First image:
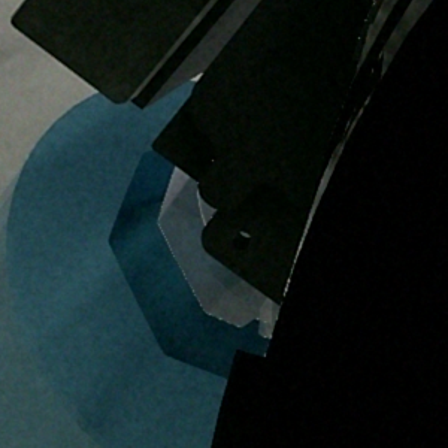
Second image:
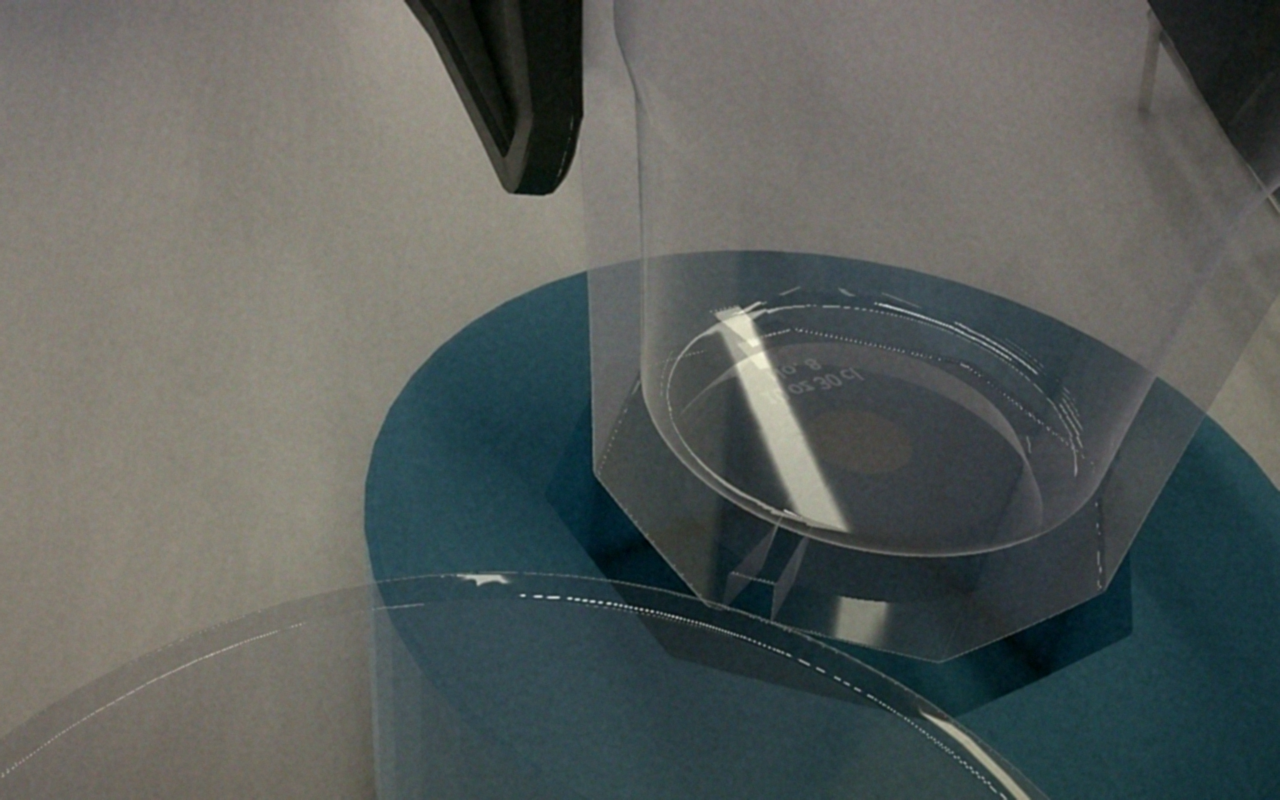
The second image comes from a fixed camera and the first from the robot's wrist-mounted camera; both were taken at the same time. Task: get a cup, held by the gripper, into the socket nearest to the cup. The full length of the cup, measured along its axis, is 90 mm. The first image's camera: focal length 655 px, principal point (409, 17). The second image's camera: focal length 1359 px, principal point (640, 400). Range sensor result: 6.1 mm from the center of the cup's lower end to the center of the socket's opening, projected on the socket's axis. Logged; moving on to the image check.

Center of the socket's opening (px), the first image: (245, 247)
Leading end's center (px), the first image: (266, 230)
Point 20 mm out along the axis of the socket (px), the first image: (286, 208)
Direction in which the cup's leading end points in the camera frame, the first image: [-0.64, 0.66, 0.39]
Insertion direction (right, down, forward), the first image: [-0.65, 0.66, 0.38]
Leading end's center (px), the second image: (853, 470)
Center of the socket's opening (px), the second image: (844, 487)
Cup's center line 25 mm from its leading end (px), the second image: (894, 301)
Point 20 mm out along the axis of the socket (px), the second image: (873, 362)
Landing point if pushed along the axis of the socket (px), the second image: (845, 507)
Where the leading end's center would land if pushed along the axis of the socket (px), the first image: (254, 241)
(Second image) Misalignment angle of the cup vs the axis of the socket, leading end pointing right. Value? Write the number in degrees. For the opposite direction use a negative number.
0
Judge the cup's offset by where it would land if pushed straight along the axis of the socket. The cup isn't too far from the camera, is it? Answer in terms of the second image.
No, it isn't.
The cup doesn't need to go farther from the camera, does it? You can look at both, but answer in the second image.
Yes, it does.
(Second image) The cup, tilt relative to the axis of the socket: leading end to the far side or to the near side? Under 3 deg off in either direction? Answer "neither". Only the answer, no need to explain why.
neither
